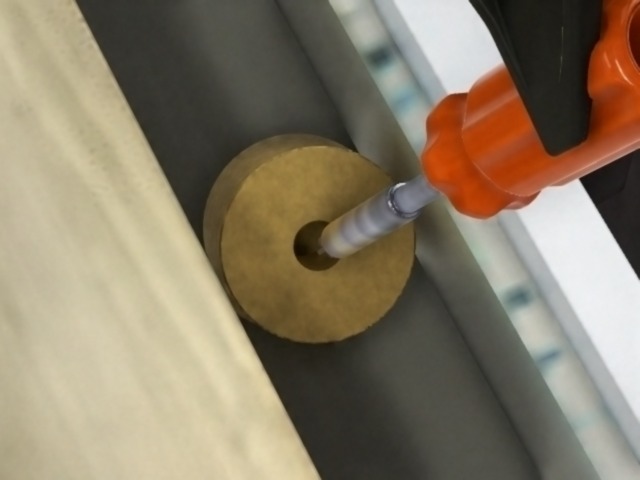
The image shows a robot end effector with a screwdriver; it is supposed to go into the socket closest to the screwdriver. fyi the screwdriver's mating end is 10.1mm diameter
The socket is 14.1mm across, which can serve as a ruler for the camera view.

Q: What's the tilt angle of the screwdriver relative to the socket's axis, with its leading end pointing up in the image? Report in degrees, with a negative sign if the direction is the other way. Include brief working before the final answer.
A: Leading end at (321, 250)
50 mm back along its center line: (389, 210)
If it were straight, that would be at (356, 280)
The difference has a component of 67.1 px up in the image
At about 3.99 px/mm, that's 67.1 / 3.99 = 16.8 mm
Its back end leans asin(16.8 / 50) = 20° that way, so its leading end points down in the image
Final answer: -20
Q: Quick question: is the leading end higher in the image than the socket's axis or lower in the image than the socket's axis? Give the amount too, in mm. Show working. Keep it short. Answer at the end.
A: Leading end at (321, 250), socket at (318, 245)
Gap along the axis ≈ 6.1 mm
Pushed straight in, it lands at (317, 247)
Its miss has a component of 1.2 px down in the image
Scale that way ≈ 3.59 px/mm
Offset = 1.2 / 3.59 = 0.3 mm
Final answer: 0.3 mm lower
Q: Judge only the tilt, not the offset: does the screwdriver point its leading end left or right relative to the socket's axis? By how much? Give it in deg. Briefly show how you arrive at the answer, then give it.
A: Leading end at (321, 250)
50 mm back along its center line: (389, 210)
If it were straight, that would be at (356, 280)
The difference has a component of 36.2 px right
At about 3.95 px/mm, that's 36.2 / 3.95 = 9.2 mm
Its back end leans asin(9.2 / 50) = 11° that way, so its leading end points left
Final answer: 11° left
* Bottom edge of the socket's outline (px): (318, 271)
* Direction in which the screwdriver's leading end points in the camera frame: [-0.34, 0.20, 0.92]
